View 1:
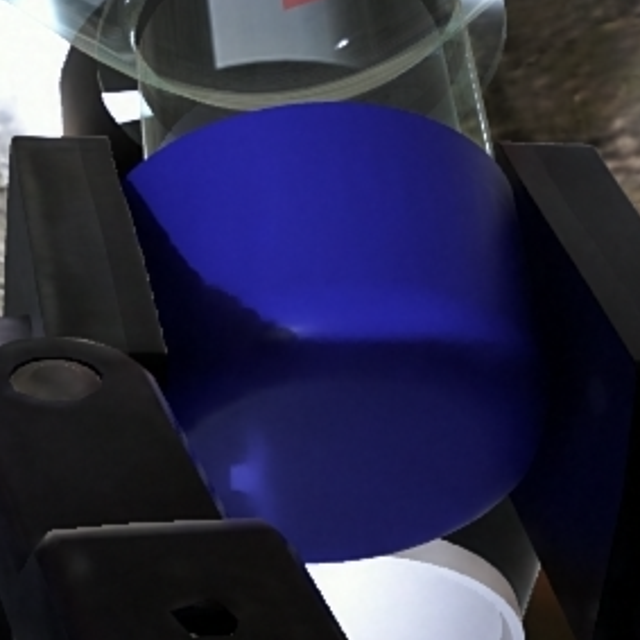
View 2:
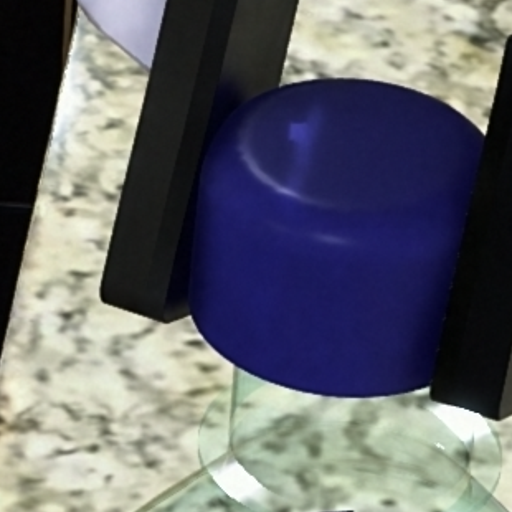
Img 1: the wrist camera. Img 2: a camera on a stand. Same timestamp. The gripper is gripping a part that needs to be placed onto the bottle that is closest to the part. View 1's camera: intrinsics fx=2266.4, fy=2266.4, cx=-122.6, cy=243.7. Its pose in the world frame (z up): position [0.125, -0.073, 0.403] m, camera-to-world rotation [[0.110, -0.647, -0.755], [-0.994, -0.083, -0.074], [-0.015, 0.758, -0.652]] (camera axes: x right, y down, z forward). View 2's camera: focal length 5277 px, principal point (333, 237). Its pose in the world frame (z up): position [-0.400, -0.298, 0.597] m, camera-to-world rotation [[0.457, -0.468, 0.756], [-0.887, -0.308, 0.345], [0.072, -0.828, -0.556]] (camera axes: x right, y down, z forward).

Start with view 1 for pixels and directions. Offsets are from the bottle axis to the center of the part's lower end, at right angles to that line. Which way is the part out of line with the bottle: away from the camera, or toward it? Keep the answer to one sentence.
It is out of line away from the camera.
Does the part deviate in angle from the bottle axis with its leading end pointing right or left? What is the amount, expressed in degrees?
0°
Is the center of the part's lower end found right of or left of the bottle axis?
Left
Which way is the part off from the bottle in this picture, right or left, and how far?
Left, 2.1 mm
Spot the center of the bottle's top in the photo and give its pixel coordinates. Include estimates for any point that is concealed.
(319, 181)
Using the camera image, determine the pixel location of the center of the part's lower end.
(299, 243)
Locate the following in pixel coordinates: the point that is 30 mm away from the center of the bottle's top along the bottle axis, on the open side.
(370, 520)
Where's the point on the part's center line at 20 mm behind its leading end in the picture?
(333, 469)
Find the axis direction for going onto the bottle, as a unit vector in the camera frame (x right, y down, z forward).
[0.02, -0.76, 0.65]
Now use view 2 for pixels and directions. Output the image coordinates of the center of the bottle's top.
(360, 336)
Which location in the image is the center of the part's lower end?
(341, 308)
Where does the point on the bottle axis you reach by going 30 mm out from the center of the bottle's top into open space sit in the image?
(382, 89)
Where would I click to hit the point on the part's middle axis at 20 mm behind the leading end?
(356, 145)
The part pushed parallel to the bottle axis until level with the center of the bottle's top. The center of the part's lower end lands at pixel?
(338, 343)
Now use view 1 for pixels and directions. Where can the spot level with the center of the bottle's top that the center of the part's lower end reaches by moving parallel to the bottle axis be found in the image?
(293, 200)
